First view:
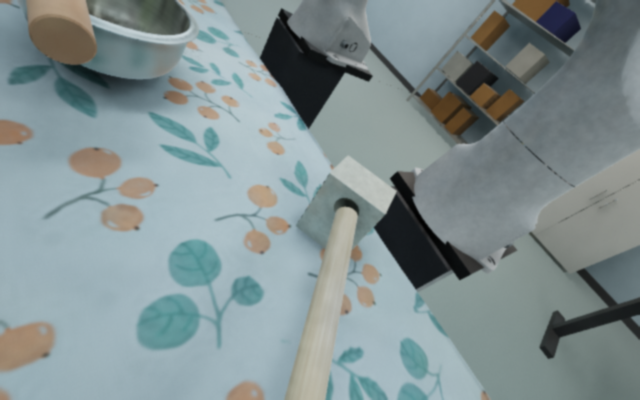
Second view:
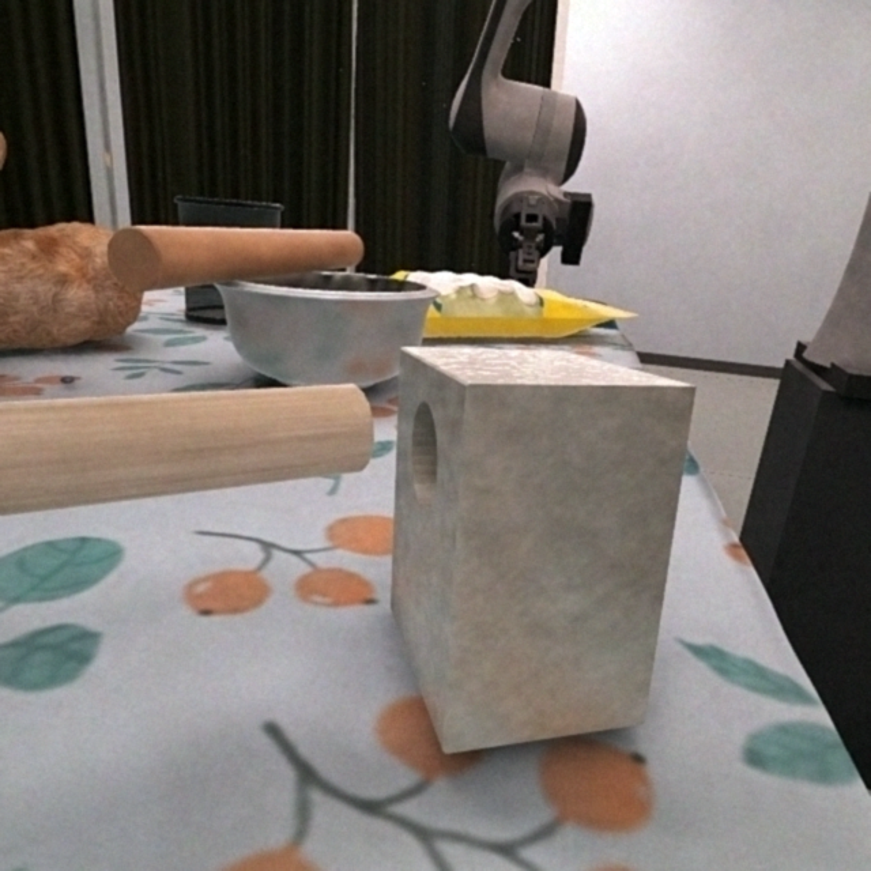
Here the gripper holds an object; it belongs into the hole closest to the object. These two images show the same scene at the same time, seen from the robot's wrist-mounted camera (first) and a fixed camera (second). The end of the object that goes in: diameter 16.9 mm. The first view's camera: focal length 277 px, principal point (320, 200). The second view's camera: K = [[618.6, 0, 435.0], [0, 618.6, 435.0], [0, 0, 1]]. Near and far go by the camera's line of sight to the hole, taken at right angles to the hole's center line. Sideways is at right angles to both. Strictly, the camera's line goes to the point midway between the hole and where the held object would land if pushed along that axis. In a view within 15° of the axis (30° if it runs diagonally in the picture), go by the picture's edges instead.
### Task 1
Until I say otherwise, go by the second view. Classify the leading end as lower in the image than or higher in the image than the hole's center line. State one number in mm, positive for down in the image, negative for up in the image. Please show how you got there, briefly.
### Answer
Leading end at (358, 427), hole at (423, 455)
Gap along the axis ≈ 13.8 mm
Pushed straight in, it lands at (427, 427)
Its miss has a component of 27.9 px up in the image
Scale that way ≈ 4.94 px/mm
Offset = 27.9 / 4.94 = 5.6 mm
Answer: -5.6

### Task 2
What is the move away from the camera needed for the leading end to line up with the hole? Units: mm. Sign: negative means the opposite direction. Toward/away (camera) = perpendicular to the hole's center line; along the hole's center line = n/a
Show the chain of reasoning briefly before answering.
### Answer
The second view: leading end at (358, 427), hole at (423, 455)
The first view: leading end at (346, 214), hole at (346, 210)
Let g be the gap along the axis, d the offset away from the second view's camera, and s the offset downward in the second view
s ≈ -5.6 mm
In the second view it looks 12.5 mm out along the axis: 0.97 g + 0.24 d + 0.01 s = 12.5
In the first view it looks 2.3 mm across the axis (right is positive): -0.97 d + 0.23 s = 2.3
Solving: g = 13.9 mm, d = -3.7 mm
Answer: 3.7

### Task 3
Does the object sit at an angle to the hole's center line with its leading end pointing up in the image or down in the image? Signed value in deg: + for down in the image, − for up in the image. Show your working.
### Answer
Leading end at (358, 427)
30 mm back along its center line: (194, 442)
If it were straight, that would be at (193, 429)
The difference has a component of 13.6 px down in the image
At about 5.68 px/mm, that's 13.6 / 5.68 = 2.4 mm
Its tail end leans asin(2.4 / 30) = 5° that way, so its leading end points up in the image
Answer: -5

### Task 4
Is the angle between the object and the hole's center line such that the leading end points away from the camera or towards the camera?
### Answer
away

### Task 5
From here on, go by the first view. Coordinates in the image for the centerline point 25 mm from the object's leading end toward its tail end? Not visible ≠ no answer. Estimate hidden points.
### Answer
(341, 237)

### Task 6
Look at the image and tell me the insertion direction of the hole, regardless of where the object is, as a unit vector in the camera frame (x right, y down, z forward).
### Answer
[0.42, -0.45, 0.79]

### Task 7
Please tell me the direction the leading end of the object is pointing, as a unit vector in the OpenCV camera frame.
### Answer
[0.22, -0.59, 0.78]

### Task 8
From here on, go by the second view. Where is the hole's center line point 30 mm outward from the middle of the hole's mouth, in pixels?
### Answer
(272, 458)

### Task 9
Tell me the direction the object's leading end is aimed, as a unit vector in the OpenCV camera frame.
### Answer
[0.87, -0.09, 0.48]

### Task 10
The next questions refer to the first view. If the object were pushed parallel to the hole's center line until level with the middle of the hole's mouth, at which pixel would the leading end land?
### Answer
(352, 206)
